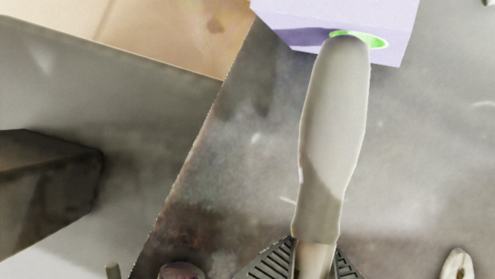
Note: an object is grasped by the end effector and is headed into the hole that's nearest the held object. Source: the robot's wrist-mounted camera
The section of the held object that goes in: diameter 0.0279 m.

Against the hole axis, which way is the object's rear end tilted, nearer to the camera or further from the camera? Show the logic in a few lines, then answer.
If it were straight, the object would be seen about 77° from end-on
It's seen about 64° from end-on
Its rear end leans 77 - 64 = 13° nearer to the camera, so its leading end points further from the camera
So: nearer
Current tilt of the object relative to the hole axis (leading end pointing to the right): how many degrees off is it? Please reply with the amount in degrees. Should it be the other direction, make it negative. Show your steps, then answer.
Leading end at (347,39)
50 mm back along its center line: (329,130)
If it were straight, that would be at (326,132)
The difference has a component of 2.3 px to the right
At about 1.88 px/mm, that's 2.3 / 1.88 = 1.2 mm
Its rear end leans asin(1.2 / 50) = 1° that way, so its leading end points to the left
So: -1
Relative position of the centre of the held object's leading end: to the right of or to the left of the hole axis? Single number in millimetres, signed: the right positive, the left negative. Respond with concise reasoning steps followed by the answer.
Leading end at (347,39), hole at (358,40)
Gap along the axis ≈ 2.2 mm
Pushed straight in, it lands at (348,35)
Its miss has a component of 10.6 px to the left
Scale that way ≈ 1.87 px/mm
Offset = 10.6 / 1.87 = 5.7 mm
So: -5.7
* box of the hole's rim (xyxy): [332, 31, 385, 47]
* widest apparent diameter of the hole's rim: 53 px
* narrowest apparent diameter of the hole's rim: 13 px
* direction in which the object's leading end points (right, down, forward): [0.21, -0.97, 0.10]
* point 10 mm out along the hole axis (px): (354,58)
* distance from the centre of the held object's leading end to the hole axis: 8.4 mm
